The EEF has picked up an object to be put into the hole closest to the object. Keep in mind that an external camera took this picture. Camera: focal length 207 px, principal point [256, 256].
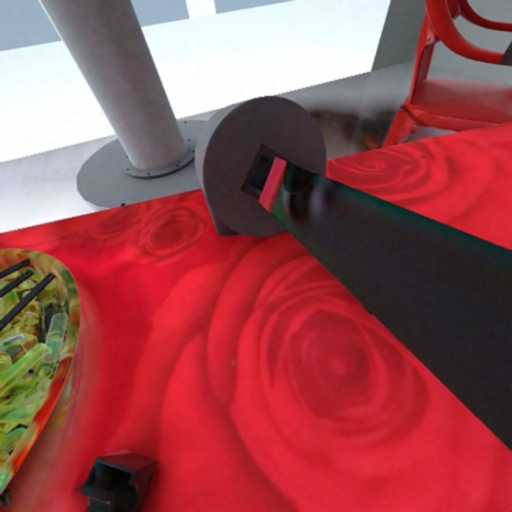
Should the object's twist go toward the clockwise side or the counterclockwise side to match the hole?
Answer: clockwise

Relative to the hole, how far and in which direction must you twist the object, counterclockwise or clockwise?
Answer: Twist it 7° clockwise.

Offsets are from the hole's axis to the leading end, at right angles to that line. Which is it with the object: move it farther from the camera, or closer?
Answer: Move it farther from the camera, 3.5 mm.

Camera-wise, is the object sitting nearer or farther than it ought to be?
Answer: nearer

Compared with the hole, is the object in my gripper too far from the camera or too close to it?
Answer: It's too close to the camera.
